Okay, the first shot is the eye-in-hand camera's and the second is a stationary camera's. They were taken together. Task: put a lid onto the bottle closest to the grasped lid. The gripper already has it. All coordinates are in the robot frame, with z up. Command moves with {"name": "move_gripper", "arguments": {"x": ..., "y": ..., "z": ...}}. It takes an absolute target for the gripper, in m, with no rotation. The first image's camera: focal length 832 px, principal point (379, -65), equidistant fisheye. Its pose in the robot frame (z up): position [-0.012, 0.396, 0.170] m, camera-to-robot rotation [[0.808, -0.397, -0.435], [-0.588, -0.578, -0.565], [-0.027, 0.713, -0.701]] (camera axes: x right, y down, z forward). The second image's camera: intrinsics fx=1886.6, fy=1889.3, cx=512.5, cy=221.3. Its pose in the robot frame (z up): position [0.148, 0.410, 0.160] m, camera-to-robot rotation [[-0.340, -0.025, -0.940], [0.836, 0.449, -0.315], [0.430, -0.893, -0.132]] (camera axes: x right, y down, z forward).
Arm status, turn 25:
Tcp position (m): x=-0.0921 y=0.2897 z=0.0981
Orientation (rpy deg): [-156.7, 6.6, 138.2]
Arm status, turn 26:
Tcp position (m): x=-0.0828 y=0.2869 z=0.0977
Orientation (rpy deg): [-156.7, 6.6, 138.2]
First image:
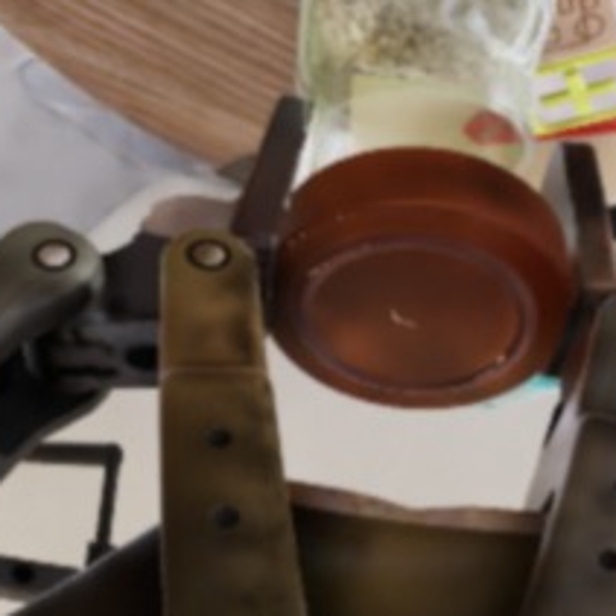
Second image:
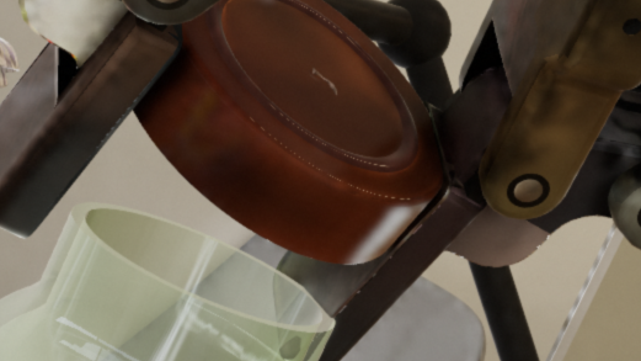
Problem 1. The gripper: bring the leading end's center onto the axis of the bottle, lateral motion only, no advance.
{"name": "move_gripper", "arguments": {"x": -0.0827, "y": 0.2874, "z": 0.0977}}

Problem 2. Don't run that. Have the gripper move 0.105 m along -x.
{"name": "move_gripper", "arguments": {"x": -0.1878, "y": 0.2869, "z": 0.0977}}

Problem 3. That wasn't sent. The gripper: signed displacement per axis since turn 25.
x=0.0093 y=-0.0028 z=-0.0004

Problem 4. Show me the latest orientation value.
[-156.7, 6.6, 138.2]
